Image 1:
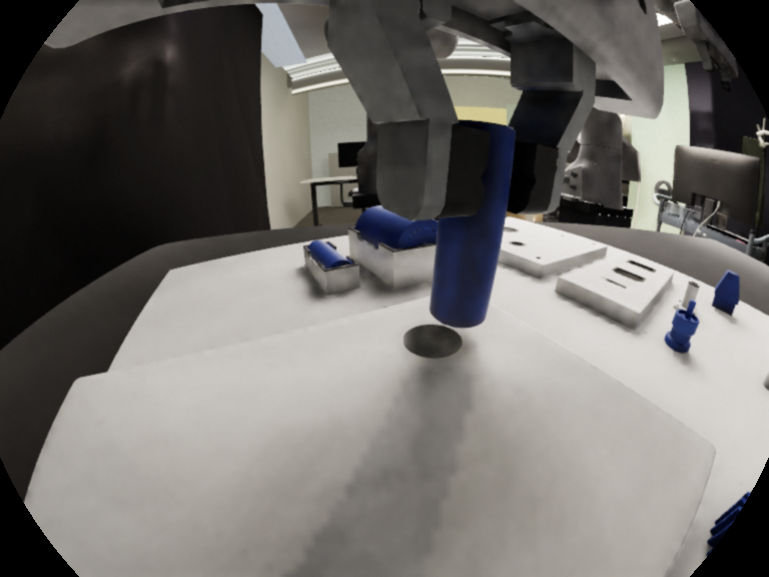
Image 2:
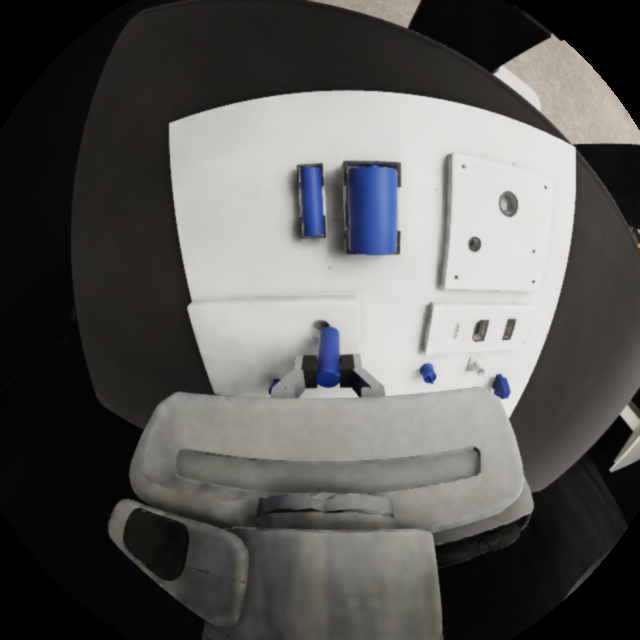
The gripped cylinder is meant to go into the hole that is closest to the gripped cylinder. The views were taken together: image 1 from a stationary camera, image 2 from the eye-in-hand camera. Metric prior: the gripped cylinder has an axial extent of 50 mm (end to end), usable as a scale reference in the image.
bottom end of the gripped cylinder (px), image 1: [457, 312]
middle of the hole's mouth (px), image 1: [432, 339]
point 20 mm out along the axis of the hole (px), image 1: [436, 273]
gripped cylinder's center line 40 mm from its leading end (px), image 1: [477, 165]
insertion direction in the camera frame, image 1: [0.03, 0.91, 0.41]
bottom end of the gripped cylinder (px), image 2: [329, 334]
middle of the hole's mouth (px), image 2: [320, 329]
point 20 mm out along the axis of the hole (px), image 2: [319, 342]
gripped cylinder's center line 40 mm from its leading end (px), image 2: [328, 369]
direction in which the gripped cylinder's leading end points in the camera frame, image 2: [0.05, -0.54, 0.84]
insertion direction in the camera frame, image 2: [0.06, -0.45, 0.89]
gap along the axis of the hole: 0.73 cm
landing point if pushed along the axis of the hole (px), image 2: [329, 330]
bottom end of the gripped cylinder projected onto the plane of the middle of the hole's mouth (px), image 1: [455, 333]

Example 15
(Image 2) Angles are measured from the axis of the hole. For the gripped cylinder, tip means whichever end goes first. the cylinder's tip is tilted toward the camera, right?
yes

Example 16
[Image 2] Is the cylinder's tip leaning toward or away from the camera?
It's leaning toward the camera.

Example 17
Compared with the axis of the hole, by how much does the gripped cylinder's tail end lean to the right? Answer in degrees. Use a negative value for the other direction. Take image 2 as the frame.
1

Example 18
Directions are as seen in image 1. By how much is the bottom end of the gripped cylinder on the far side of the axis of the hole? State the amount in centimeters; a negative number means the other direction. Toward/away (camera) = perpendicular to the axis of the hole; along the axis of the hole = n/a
0.41

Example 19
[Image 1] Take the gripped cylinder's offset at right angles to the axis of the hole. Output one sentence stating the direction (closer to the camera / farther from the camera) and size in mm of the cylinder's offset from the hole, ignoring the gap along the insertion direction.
The cylinder is 4.1 mm farther from the camera.
